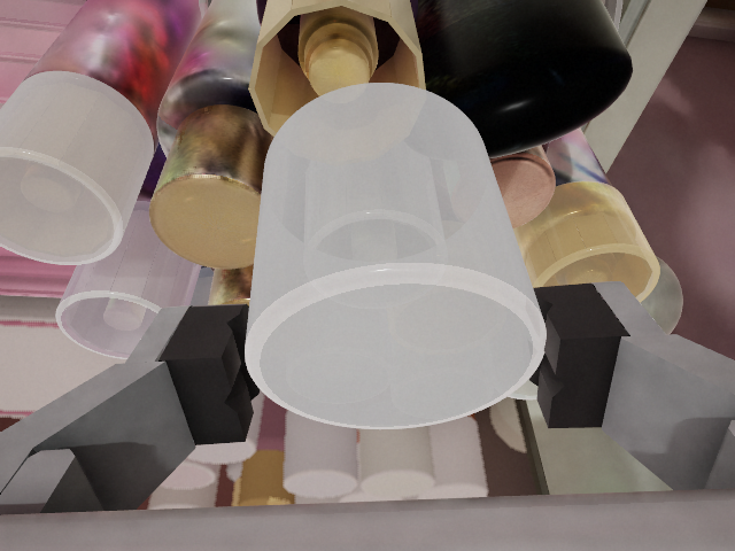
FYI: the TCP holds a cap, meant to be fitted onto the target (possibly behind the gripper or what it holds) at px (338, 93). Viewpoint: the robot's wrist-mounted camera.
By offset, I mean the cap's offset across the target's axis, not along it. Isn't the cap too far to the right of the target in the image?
Yes
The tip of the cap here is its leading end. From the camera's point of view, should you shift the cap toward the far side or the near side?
The near side
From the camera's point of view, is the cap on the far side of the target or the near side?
The far side
